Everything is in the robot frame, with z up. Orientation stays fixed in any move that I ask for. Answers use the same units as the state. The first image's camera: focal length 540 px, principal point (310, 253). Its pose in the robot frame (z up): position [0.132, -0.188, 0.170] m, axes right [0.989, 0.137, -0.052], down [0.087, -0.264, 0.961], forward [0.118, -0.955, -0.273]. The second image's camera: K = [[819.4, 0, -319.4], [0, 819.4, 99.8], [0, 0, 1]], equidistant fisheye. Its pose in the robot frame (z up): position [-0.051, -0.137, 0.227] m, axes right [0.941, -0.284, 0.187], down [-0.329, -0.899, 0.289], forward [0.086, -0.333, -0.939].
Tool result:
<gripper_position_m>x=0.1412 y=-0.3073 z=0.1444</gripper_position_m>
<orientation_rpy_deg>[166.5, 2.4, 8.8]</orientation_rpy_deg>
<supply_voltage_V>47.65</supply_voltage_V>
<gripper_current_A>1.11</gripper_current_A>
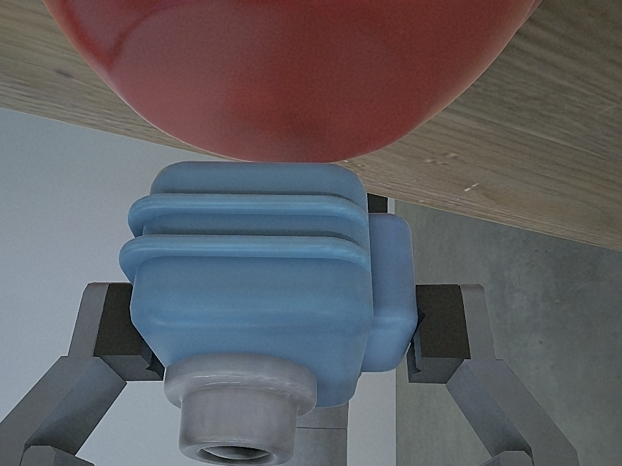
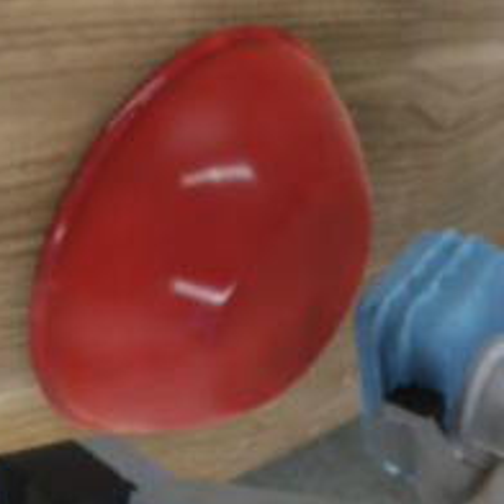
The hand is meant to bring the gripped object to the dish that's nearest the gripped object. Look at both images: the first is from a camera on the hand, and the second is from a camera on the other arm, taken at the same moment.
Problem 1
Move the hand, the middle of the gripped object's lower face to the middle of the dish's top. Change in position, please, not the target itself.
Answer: x=-0.0011 y=-0.0080 z=-0.0419
